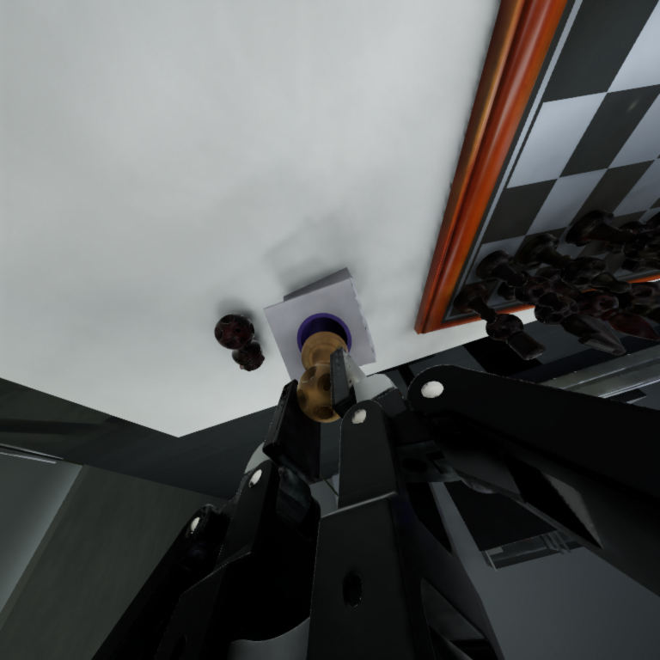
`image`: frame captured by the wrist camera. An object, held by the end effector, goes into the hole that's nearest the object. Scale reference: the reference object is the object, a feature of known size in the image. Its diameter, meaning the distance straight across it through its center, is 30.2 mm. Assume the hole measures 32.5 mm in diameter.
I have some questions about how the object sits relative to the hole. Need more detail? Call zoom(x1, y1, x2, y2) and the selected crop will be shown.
zoom(240, 300, 380, 440)
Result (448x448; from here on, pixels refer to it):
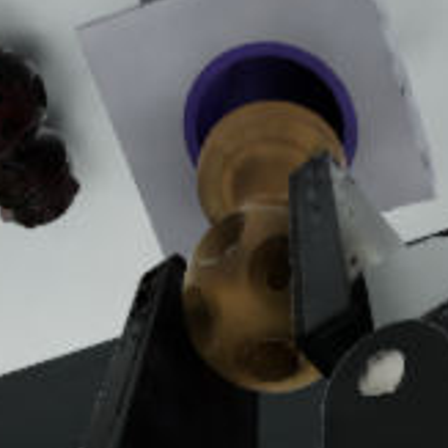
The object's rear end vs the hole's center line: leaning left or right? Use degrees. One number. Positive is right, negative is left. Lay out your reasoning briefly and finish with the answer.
Leading end at (272, 169)
50 mm back along its center line: (263, 320)
If it were straight, that would be at (200, 293)
The difference has a component of 61.1 px right
At about 7.42 px/mm, that's 61.1 / 7.42 = 8.2 mm
Its rear end leans asin(8.2 / 50) = 9° that way, so its leading end points left
Final answer: 9
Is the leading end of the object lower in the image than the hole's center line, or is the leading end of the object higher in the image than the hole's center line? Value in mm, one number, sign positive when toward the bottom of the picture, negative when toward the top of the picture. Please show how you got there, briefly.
Leading end at (272, 169), hole at (268, 130)
Gap along the axis ≈ 6.3 mm
Pushed straight in, it lands at (278, 159)
Its miss has a component of 28.9 px toward the bottom of the picture
Scale that way ≈ 4.46 px/mm
Offset = 28.9 / 4.46 = 6.5 mm
Final answer: 6.5
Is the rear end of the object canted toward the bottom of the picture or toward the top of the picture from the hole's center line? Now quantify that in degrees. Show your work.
Leading end at (272, 169)
50 mm back along its center line: (263, 320)
If it were straight, that would be at (200, 293)
The difference has a component of 24.7 px toward the bottom of the picture
At about 6.88 px/mm, that's 24.7 / 6.88 = 3.6 mm
Its rear end leans asin(3.6 / 50) = 4° that way, so its leading end points toward the top of the picture
Final answer: 4 deg down
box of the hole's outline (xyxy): [195, 55, 344, 201]
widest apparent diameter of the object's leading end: 147 px
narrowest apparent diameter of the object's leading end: 135 px
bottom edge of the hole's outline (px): (269, 201)
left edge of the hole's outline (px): (195, 127)
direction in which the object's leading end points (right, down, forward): [0.00, -0.29, 0.96]
